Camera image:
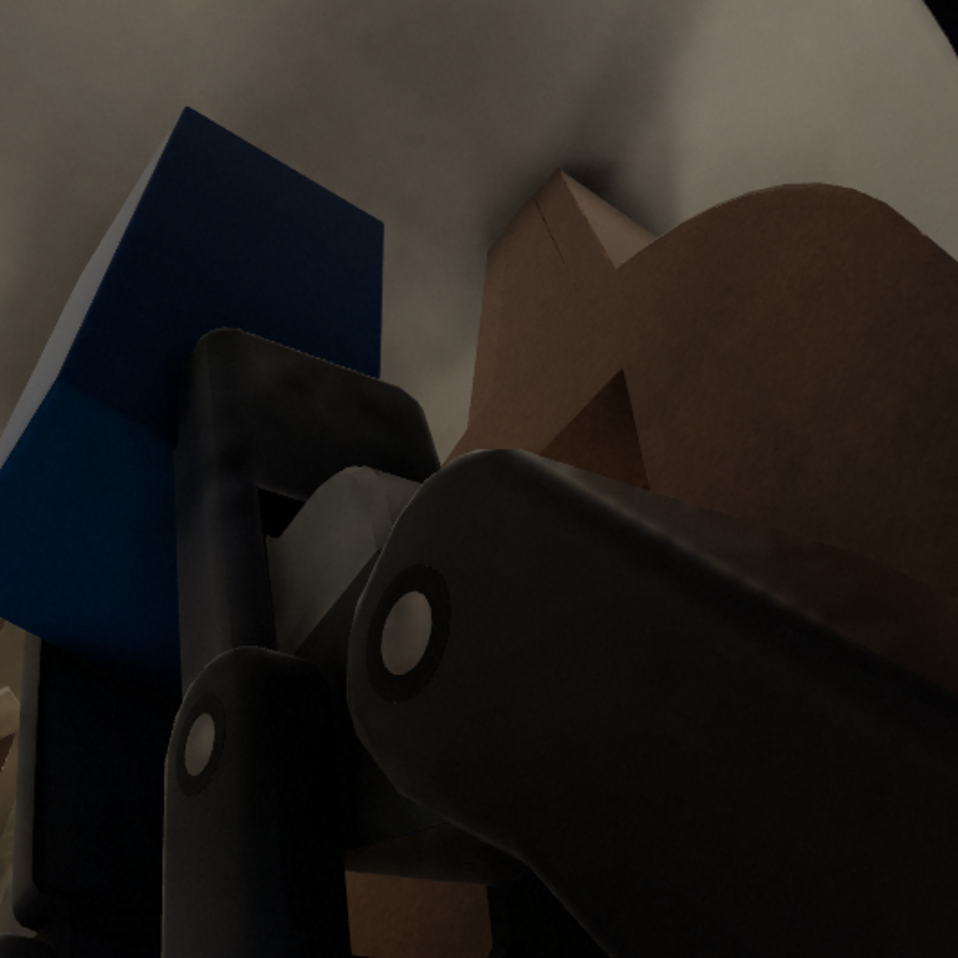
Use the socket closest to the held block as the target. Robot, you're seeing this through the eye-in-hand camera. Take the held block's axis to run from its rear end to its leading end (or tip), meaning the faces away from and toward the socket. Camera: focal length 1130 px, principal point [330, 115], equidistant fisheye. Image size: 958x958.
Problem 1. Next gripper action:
Tilt the held block's rear end 3° toward the top of the picture, pivoting on its leading end. Shift the held block 1.9 mm toward the bottom of the picture. Then guide it straight in.

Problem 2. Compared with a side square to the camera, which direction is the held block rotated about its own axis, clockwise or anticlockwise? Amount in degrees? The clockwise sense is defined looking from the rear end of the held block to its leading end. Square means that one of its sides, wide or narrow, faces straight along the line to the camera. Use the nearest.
clockwise, 35°

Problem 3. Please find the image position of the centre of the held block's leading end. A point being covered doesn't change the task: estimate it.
[308, 442]

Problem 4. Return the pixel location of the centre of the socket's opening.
[560, 601]

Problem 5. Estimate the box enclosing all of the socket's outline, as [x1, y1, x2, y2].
[471, 367, 696, 880]

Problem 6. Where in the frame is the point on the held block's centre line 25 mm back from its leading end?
[106, 331]

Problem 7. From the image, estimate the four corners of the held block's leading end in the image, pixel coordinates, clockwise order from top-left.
[386, 222], [377, 546], [207, 718], [268, 379]

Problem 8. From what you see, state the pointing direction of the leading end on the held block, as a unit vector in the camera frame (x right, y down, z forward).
[0.84, 0.51, 0.15]

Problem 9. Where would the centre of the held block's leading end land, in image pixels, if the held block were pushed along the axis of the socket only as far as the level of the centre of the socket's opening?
[570, 588]
